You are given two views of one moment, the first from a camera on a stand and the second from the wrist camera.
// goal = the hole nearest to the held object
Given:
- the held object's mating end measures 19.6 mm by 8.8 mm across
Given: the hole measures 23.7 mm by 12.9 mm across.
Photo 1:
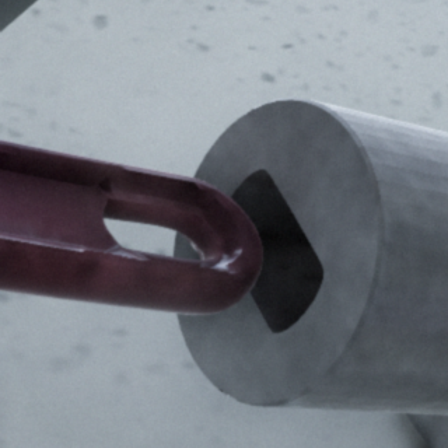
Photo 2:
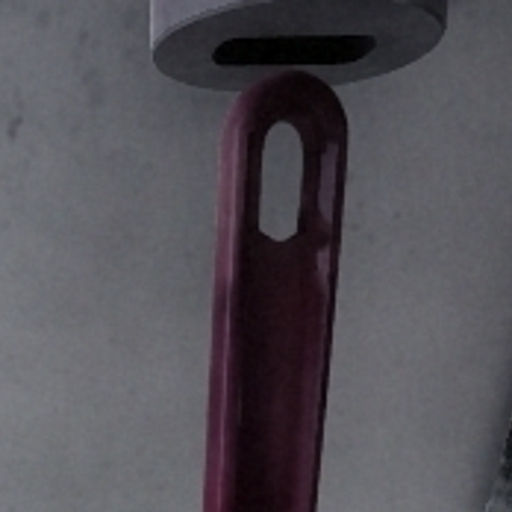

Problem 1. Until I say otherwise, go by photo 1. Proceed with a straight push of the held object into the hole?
Not yet. Roll the held object 10 degrees counterclockwise, as seen from its rear end. Then guide it straight in.
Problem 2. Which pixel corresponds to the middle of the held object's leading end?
(249, 255)
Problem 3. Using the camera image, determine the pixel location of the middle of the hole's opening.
(269, 249)
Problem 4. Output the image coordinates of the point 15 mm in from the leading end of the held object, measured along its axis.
(160, 241)
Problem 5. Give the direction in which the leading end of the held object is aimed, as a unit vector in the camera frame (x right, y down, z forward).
[0.64, 0.17, 0.75]
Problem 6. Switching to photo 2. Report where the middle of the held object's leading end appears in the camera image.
(288, 71)
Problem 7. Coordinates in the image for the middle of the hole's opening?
(292, 51)
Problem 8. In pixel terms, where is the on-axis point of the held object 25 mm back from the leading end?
(277, 243)
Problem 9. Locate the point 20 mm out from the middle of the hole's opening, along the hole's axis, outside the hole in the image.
(285, 192)
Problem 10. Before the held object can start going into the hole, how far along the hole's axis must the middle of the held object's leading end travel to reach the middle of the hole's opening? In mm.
2 mm
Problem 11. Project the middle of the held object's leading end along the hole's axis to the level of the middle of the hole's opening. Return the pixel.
(288, 55)
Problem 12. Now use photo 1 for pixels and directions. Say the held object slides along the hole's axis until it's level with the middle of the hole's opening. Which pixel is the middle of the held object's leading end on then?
(262, 257)
